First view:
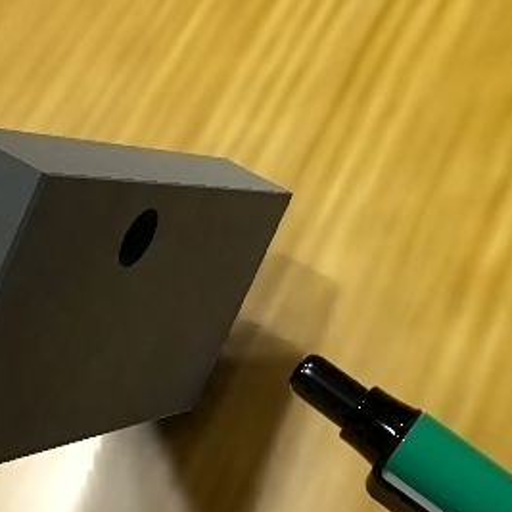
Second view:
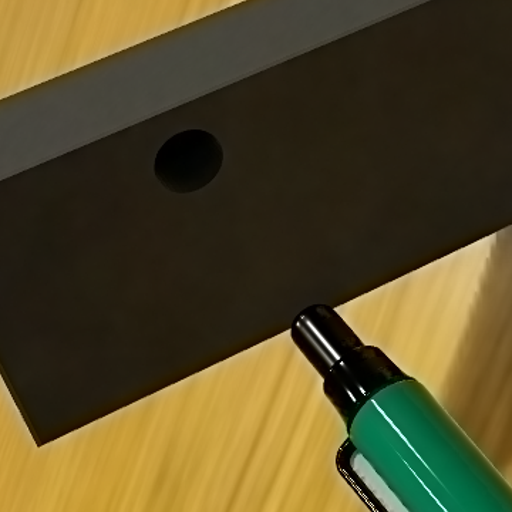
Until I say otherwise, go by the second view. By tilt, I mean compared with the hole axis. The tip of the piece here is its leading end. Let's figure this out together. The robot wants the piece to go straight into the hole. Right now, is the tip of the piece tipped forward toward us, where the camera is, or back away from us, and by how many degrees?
Forward toward us, 10 degrees.

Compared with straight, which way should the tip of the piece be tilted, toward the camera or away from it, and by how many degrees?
Away from the camera, 10°

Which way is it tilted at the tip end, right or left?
left

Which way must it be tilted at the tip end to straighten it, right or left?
right

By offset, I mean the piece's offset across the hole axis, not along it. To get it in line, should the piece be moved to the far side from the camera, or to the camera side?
To the camera side, 6 mm.
